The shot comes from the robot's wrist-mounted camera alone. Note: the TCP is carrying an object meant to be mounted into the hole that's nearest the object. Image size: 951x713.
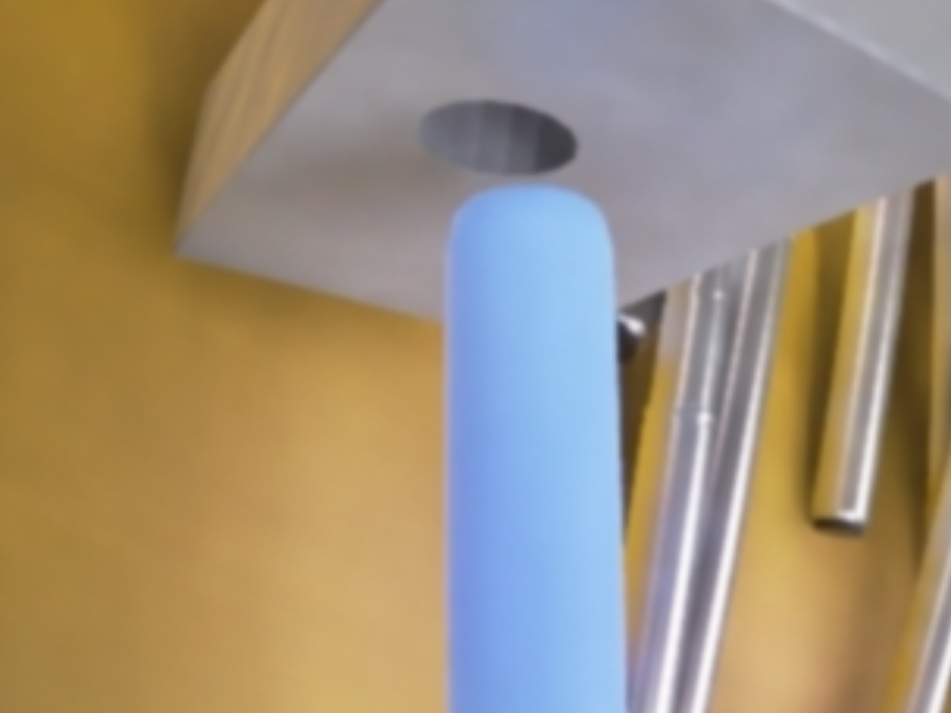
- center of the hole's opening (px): (497, 140)
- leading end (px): (528, 212)
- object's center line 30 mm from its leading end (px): (534, 592)
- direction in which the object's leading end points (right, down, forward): [-0.01, -1.00, 0.07]
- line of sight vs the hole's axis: 62°
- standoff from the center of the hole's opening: 8.6 mm
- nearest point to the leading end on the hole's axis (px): (485, 231)
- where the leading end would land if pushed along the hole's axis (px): (539, 118)
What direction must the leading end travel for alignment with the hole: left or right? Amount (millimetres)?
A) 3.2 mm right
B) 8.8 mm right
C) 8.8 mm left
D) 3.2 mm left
D
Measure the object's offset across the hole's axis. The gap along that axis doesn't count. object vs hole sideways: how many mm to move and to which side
3.2 mm, left
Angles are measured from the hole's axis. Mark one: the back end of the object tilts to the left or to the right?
right
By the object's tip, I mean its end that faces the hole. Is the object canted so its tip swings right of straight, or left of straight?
Left
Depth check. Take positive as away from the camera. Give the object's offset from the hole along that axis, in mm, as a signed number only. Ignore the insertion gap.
-4.6
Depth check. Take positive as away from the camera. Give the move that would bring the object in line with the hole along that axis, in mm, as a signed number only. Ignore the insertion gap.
+4.6
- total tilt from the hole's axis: 7°
